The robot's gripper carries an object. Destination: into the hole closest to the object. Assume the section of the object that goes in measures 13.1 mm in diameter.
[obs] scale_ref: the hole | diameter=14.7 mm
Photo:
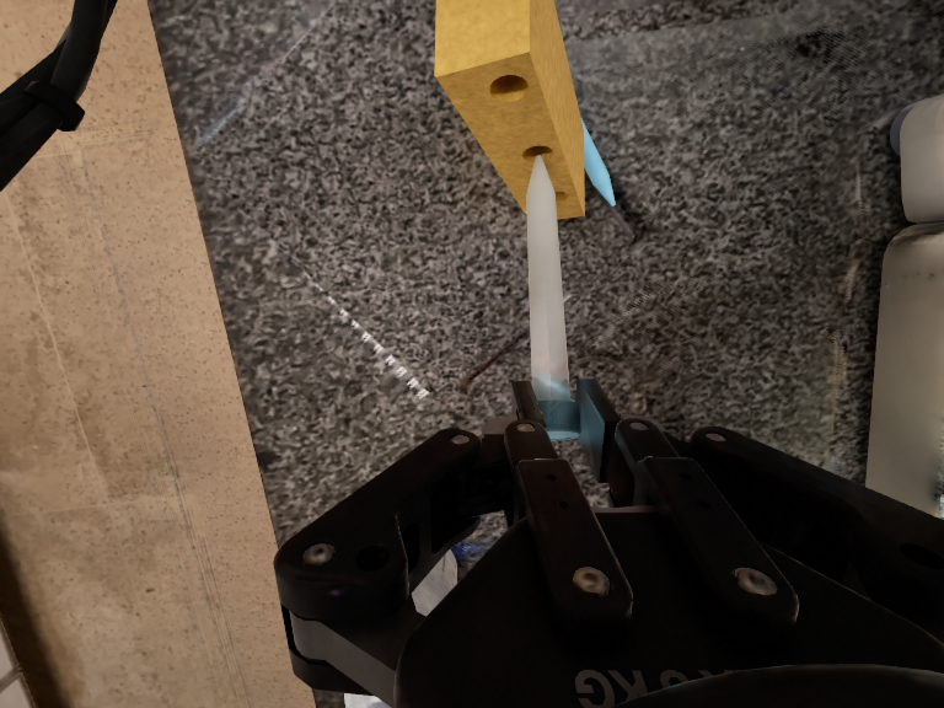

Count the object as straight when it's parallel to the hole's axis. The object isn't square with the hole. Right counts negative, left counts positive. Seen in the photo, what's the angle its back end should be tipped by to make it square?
2°

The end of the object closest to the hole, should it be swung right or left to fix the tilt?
It should be swung right.

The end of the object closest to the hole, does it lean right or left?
It leans left.

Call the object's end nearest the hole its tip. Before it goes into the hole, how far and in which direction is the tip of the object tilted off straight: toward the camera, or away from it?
15° away from the camera

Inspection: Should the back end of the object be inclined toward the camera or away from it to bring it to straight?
The back end should be inclined 15° away from the camera.
